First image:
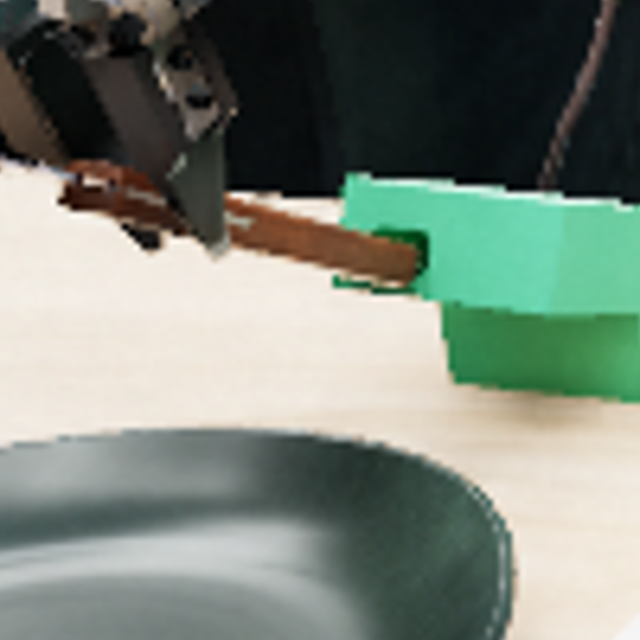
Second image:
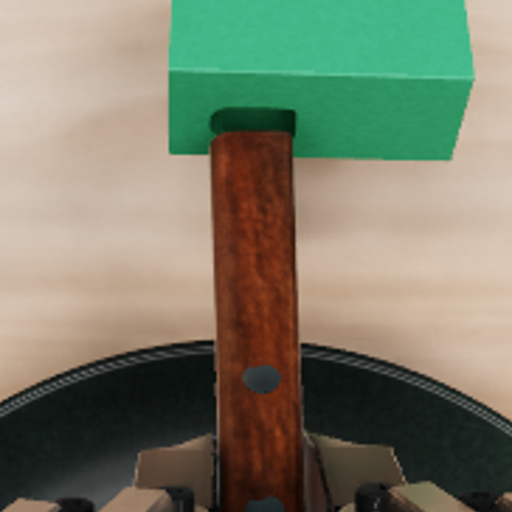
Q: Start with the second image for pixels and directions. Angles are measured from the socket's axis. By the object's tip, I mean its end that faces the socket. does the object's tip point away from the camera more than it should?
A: yes

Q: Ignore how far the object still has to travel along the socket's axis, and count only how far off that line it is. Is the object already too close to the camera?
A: No

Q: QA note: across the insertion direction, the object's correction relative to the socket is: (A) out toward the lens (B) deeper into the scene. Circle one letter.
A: A

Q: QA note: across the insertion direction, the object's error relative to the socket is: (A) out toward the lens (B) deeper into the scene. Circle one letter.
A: B
